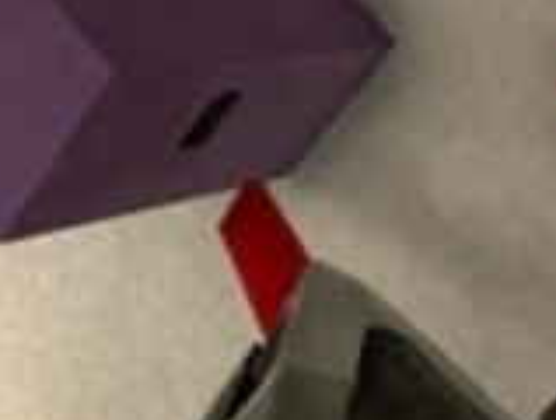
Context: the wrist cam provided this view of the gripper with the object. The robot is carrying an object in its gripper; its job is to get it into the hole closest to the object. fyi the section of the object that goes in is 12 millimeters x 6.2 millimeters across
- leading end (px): (238, 202)
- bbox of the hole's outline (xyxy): [178, 89, 241, 150]
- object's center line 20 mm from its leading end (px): (282, 286)
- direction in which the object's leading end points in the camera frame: [-0.39, -0.72, 0.57]
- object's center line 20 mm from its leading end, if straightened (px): (313, 292)
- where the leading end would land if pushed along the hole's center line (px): (193, 149)
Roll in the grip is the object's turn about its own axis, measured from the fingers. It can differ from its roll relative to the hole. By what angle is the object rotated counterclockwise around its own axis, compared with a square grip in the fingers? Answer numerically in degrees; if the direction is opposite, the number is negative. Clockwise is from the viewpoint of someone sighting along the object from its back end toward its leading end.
+3.8
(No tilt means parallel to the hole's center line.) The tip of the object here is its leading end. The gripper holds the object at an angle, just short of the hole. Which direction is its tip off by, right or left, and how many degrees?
Right, 8.7 degrees
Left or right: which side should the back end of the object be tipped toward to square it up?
Right
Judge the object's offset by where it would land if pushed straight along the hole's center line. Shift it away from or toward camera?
Toward
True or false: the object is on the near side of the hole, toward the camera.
False
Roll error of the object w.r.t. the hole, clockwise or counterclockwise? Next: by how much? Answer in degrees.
counterclockwise, 2.0°
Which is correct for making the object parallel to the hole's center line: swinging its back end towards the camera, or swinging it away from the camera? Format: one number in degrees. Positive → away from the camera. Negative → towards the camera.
+24.8
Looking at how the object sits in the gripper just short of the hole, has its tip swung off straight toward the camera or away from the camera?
Its tip has swung 24.8° away from the camera.
